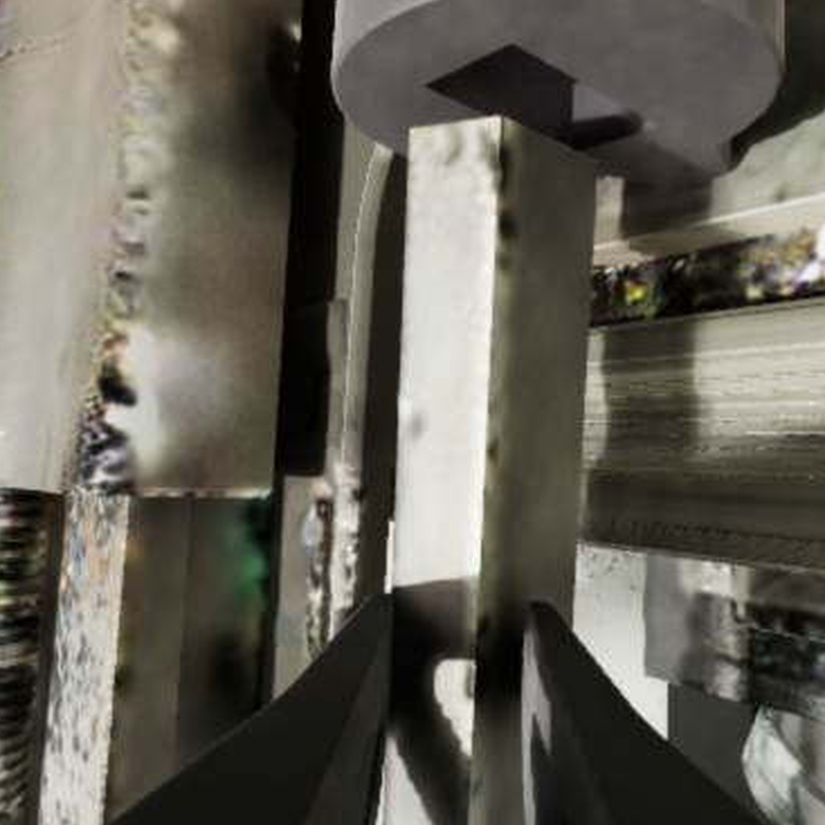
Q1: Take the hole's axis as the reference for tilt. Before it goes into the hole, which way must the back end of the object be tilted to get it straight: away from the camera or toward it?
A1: The back end must be tilted 9.2° toward the camera.

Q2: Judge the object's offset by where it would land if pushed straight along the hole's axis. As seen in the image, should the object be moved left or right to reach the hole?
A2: Right

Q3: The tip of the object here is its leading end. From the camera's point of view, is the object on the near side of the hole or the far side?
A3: The far side.

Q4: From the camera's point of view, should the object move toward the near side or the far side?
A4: Toward the near side.
